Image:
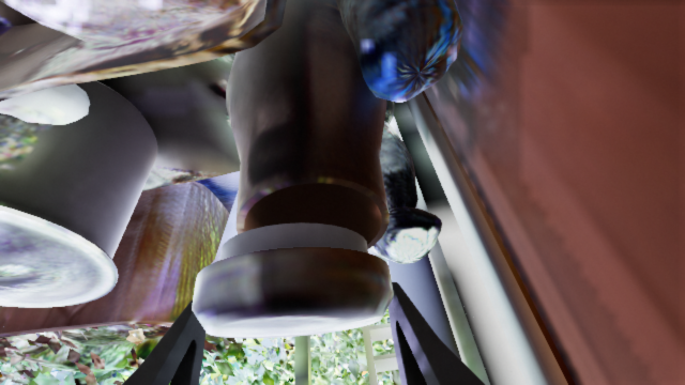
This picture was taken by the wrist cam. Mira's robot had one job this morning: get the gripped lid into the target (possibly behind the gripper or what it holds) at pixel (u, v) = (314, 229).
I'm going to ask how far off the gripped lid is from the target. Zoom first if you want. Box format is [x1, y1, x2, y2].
[100, 5, 480, 385]
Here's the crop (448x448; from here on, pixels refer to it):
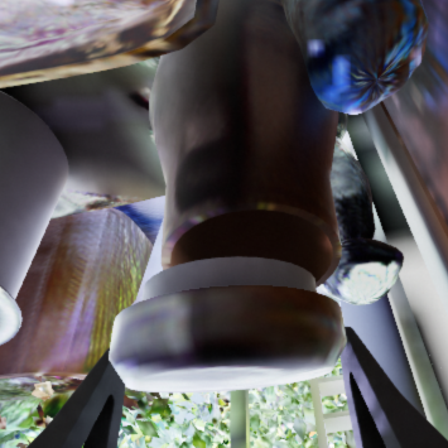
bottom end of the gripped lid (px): x=232, y=292
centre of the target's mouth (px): x=253, y=264
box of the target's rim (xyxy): [171, 209, 332, 303]
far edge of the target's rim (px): x=253, y=303
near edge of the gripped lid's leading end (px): x=228, y=256
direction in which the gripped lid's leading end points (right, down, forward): [-0.09, -0.86, 0.50]
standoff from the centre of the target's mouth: 18.9 mm
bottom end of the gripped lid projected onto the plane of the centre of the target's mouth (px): x=232, y=253

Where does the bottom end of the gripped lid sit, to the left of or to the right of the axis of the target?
left

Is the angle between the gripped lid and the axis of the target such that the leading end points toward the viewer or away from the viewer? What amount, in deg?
toward, 11°

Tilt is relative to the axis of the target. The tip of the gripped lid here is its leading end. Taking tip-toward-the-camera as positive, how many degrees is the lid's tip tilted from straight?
11 degrees

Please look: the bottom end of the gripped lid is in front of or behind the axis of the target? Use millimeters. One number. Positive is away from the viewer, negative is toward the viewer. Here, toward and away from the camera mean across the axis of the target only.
-8.9
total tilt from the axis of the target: 11°
